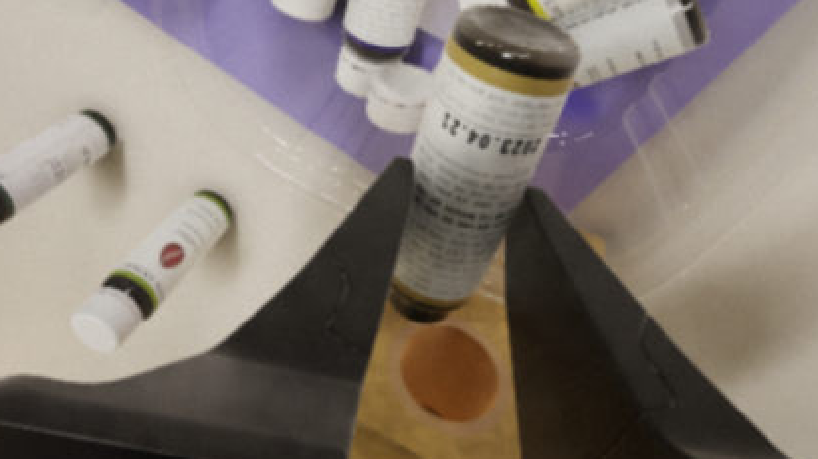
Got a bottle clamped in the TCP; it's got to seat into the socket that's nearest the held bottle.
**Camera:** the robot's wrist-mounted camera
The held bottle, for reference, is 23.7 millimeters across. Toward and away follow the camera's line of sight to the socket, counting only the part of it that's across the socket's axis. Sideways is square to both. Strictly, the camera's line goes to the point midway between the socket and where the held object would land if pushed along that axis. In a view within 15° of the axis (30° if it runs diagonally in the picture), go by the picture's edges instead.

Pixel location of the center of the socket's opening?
(449, 370)
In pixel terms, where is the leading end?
(420, 295)
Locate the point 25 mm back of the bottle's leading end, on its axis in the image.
(449, 217)
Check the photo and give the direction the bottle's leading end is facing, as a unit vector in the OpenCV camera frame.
[-0.23, 0.84, 0.50]
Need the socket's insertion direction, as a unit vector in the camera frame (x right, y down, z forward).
[-0.22, 0.83, 0.51]
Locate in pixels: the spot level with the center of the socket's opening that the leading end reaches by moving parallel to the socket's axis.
(397, 358)
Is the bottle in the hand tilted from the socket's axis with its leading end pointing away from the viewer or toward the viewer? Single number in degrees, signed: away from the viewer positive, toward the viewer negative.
-1
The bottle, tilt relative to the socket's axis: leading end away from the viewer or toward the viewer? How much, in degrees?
1° toward
